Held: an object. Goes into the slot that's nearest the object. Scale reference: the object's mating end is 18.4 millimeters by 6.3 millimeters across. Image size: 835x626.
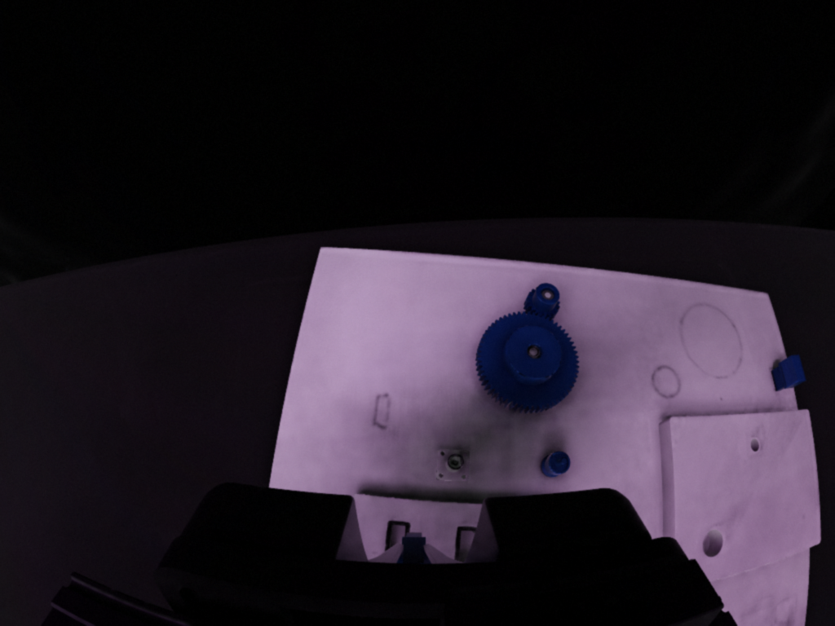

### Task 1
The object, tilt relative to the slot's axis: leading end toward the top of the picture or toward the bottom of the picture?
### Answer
Up
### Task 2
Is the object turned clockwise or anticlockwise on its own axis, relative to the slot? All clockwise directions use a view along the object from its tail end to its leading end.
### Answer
Anticlockwise
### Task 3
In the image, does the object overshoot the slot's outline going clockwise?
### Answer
No.
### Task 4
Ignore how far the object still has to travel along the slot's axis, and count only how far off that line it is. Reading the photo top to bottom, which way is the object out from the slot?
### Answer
Toward the bottom
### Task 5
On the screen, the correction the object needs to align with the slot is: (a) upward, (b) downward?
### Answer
(a) upward
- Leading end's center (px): (414, 552)
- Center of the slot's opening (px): (396, 543)
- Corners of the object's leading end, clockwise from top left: (406, 532), (421, 532), (421, 571), (406, 571)
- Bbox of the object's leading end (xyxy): [406, 532, 421, 571]
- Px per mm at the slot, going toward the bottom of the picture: 1.9
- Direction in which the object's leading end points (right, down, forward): [0.01, 0.26, 0.97]
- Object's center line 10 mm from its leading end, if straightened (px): (413, 554)
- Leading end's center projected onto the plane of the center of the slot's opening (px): (414, 545)
